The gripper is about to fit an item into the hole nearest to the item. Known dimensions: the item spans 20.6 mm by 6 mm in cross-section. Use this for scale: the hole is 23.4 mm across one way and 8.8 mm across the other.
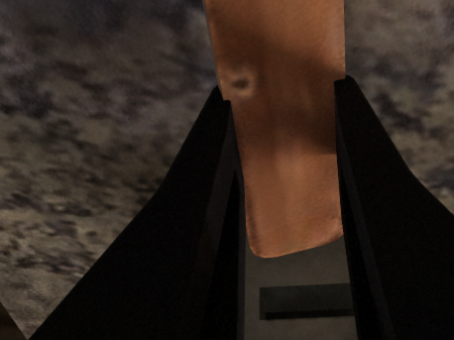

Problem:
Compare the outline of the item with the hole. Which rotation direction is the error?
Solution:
Counterclockwise
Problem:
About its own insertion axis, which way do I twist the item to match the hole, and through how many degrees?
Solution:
Clockwise, through 14 degrees.
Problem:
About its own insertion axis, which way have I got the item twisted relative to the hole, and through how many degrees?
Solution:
Counterclockwise, through 14 degrees.
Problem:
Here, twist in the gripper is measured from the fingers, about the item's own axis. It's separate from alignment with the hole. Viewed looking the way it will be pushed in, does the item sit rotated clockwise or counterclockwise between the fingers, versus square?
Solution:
counterclockwise
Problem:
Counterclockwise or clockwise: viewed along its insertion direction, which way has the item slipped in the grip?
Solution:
It has slipped counterclockwise in the grip.
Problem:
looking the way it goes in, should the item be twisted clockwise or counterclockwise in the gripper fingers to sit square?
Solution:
clockwise
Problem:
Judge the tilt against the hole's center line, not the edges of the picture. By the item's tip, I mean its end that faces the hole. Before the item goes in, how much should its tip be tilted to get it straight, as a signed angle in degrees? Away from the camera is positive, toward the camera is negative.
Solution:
+7°
